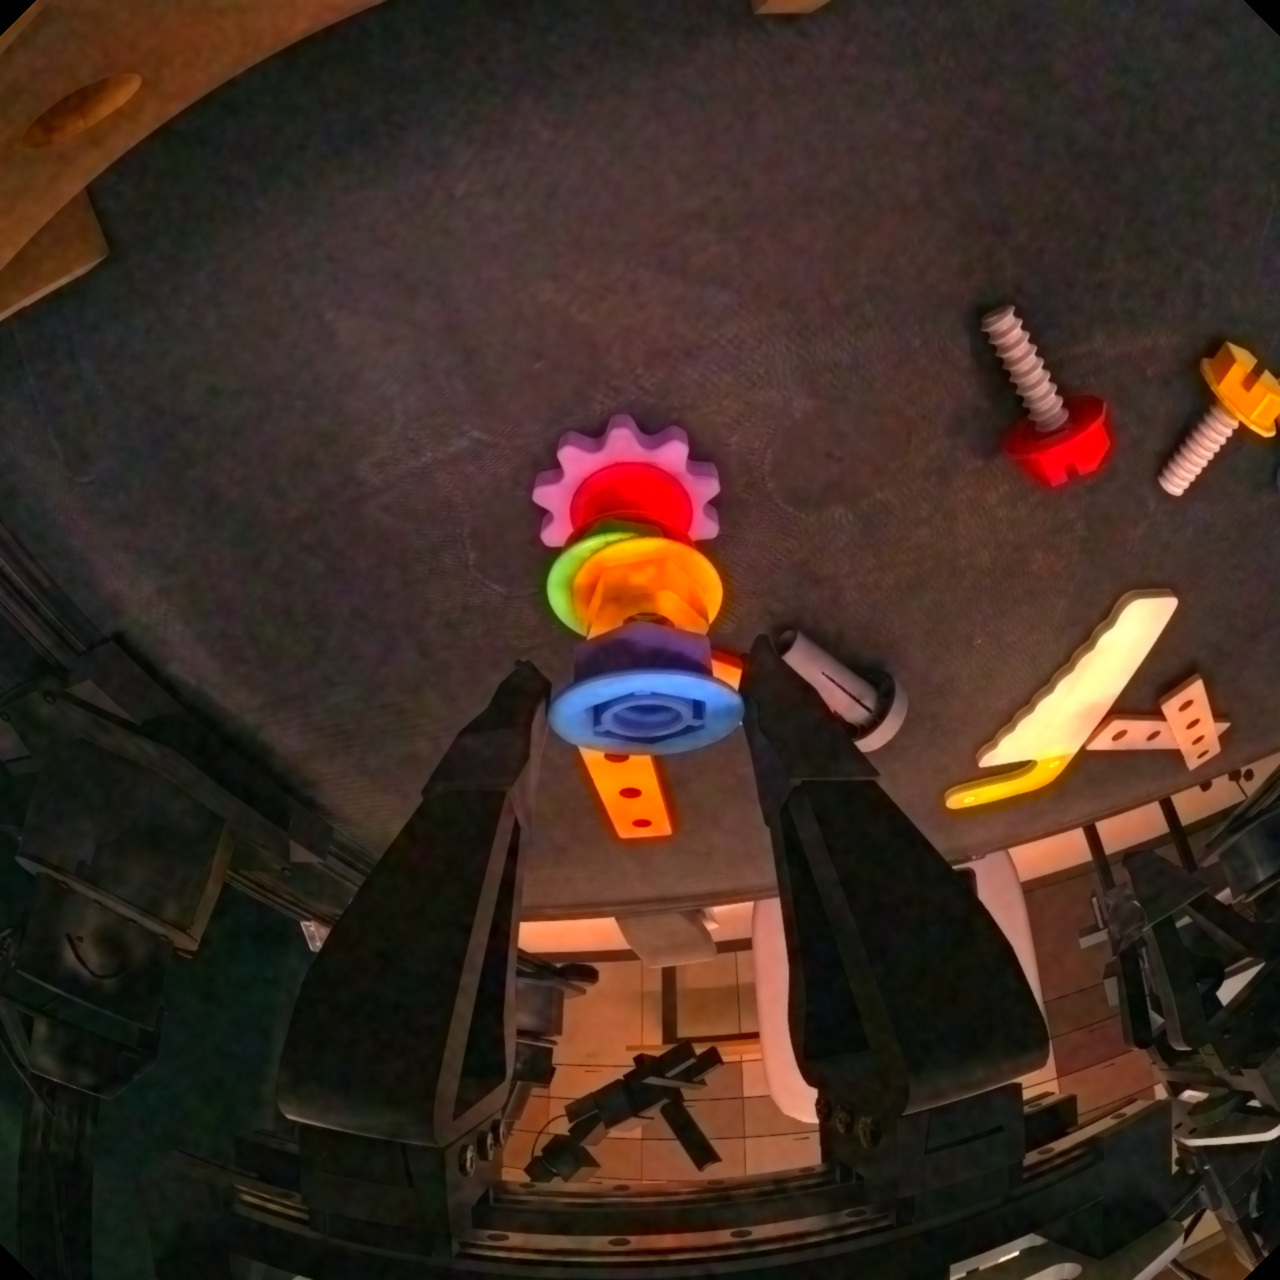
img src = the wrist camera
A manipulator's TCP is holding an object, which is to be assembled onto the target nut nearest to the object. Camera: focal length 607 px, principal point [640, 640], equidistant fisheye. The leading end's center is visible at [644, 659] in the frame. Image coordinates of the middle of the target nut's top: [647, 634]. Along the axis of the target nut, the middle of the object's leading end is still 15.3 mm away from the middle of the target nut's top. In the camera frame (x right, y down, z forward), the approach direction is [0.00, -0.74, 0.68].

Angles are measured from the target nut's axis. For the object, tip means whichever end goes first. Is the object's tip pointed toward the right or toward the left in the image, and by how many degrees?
Toward the left, 2°

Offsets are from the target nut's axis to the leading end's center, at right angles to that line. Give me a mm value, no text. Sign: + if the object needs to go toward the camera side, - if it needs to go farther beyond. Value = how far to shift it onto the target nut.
-9.6

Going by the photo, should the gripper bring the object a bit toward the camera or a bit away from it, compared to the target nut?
A bit away from the camera, 9.6 mm.

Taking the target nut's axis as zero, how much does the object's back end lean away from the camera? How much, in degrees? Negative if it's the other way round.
+11

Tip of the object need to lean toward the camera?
No
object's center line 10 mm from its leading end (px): [646, 708]
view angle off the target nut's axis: 47 deg
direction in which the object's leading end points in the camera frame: [-0.03, -0.85, 0.52]
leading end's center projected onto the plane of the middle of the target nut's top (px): [643, 602]
